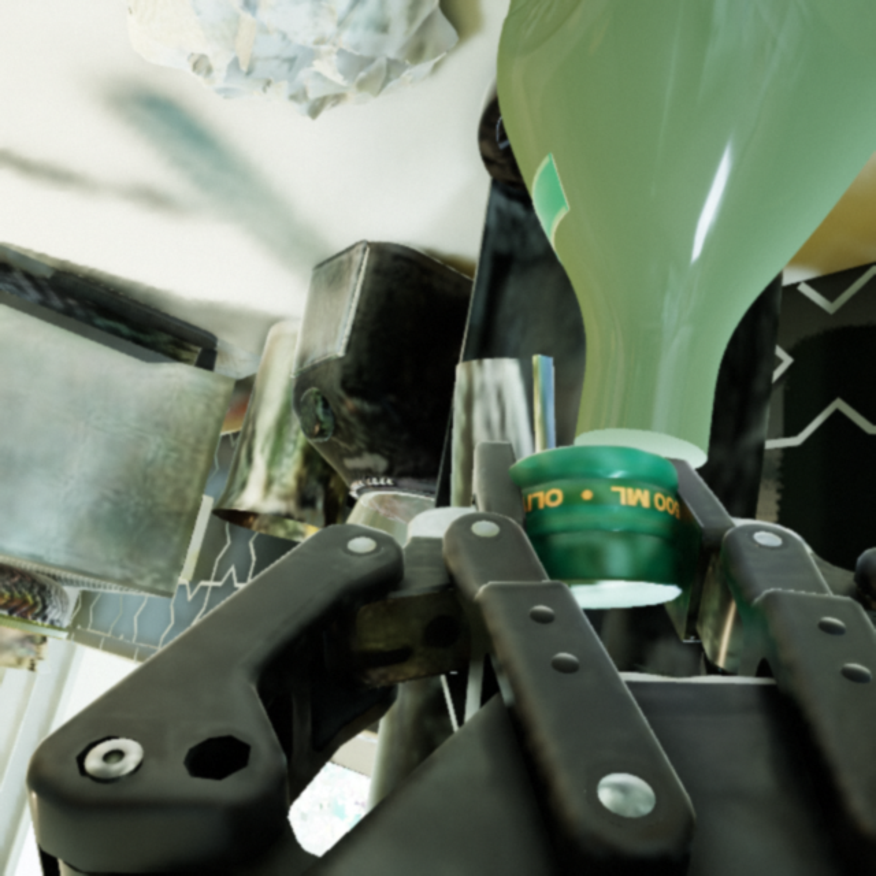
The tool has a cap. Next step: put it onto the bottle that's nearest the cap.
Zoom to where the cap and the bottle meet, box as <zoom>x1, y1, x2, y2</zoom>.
<zoom>350, 260, 790, 700</zoom>
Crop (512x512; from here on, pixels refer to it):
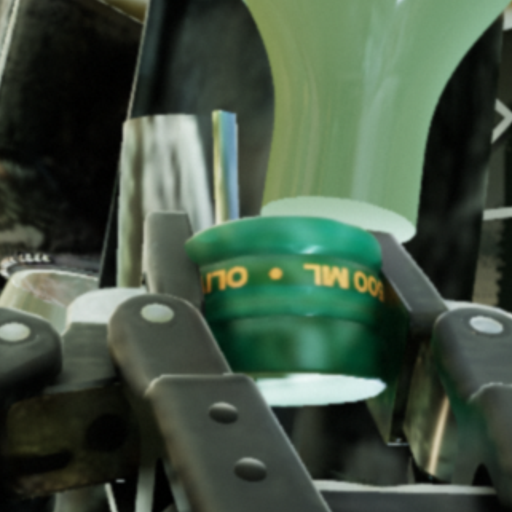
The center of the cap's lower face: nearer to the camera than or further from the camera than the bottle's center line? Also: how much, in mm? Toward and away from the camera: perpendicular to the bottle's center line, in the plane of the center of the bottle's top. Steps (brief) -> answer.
Leading end at (279, 245), bottle at (336, 223)
Gap along the axis ≈ 7.2 mm
Pushed straight on, it lands at (285, 202)
Its miss has a component of 13.7 px nearer to the camera
Scale that way ≈ 1.92 px/mm
Offset = 13.7 / 1.92 = 7.1 mm
Final answer: nearer, 7.1 mm
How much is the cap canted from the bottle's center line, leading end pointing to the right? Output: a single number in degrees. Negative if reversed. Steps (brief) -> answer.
Leading end at (279, 245)
20 mm back along its center line: (283, 370)
If it were straight, that would be at (260, 368)
The difference has a component of 23.3 px to the right
At about 6.67 px/mm, that's 23.3 / 6.67 = 3.5 mm
Its back end leans asin(3.5 / 20) = 10° that way, so its leading end points to the left
Final answer: -10
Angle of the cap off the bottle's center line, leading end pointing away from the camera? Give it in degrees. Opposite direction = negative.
2
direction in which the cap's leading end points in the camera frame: [0.03, -0.94, 0.35]
